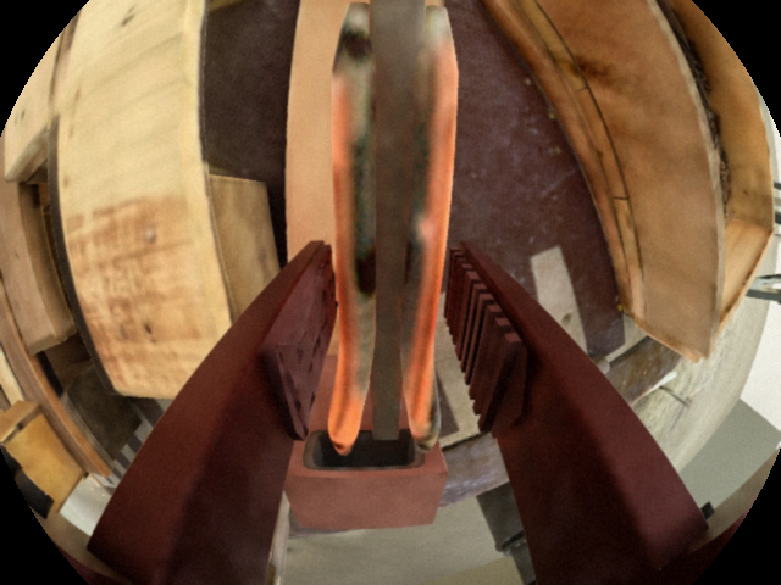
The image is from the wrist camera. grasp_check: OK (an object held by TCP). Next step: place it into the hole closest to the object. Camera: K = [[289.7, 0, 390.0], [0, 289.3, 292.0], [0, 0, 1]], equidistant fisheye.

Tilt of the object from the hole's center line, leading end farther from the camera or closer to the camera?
farther
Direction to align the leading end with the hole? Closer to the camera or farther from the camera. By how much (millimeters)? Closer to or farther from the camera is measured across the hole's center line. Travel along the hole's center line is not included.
2 mm closer
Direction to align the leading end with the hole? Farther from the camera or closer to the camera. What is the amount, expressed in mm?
2 mm closer
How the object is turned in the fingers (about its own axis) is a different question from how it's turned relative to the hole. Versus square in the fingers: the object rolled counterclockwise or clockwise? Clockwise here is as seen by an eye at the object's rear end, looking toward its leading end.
counterclockwise
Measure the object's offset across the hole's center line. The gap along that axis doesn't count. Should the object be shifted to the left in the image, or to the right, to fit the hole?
It should be shifted to the left.
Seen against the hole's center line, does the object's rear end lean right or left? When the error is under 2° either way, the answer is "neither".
neither
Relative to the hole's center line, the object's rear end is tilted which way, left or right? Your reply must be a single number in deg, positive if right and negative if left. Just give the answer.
-0.9
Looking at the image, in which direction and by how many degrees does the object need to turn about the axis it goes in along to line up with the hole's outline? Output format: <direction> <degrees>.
counterclockwise 2.3
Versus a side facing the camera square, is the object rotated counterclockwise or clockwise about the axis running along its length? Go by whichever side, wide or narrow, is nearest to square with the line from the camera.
counterclockwise
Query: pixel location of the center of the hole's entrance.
(364, 449)
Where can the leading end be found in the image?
(384, 435)
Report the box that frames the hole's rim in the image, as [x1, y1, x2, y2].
[311, 431, 418, 466]
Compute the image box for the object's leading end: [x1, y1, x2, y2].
[335, 415, 434, 455]
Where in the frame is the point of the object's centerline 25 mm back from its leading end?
(385, 400)
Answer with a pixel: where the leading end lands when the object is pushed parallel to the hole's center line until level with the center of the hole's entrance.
(384, 445)
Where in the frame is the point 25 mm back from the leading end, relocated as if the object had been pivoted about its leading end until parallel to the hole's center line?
(386, 387)
